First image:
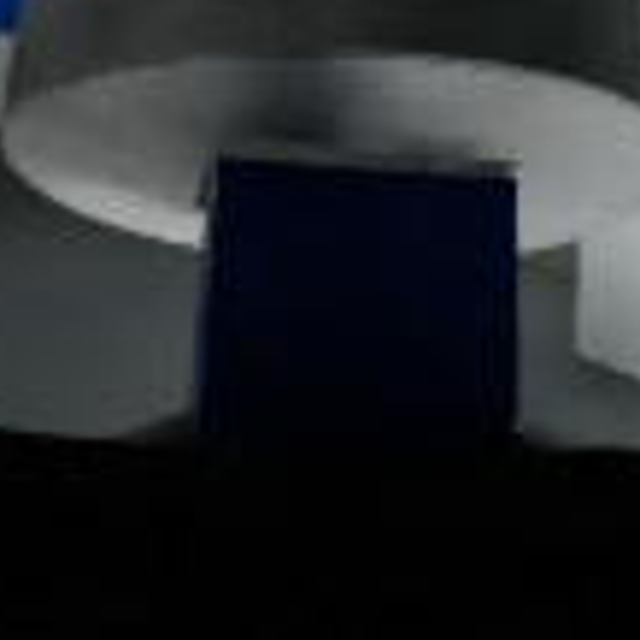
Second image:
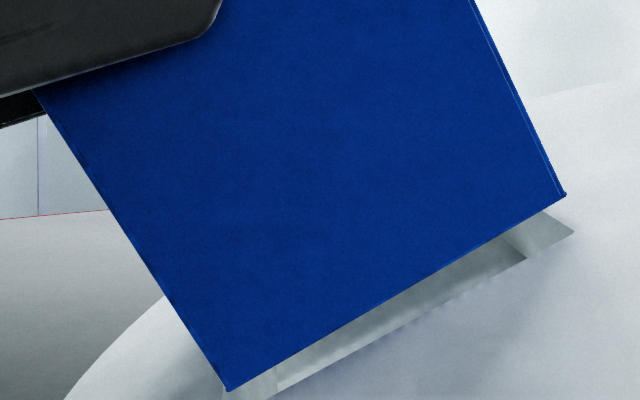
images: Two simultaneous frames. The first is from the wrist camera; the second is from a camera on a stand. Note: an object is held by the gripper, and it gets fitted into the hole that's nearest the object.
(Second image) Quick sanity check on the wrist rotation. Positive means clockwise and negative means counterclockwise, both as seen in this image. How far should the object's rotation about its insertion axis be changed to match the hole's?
4°
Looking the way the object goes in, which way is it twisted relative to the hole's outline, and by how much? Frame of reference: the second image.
Counterclockwise, 4°
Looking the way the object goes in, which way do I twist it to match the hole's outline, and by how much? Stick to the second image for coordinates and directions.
Clockwise, 4°
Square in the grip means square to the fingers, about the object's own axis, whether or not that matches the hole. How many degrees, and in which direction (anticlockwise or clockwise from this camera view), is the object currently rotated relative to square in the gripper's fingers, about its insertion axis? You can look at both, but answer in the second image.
10°, clockwise
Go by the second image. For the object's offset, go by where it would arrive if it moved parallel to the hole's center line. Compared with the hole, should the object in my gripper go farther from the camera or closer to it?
It should go closer to the camera.
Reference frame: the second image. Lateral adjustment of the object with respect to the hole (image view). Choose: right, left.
Left
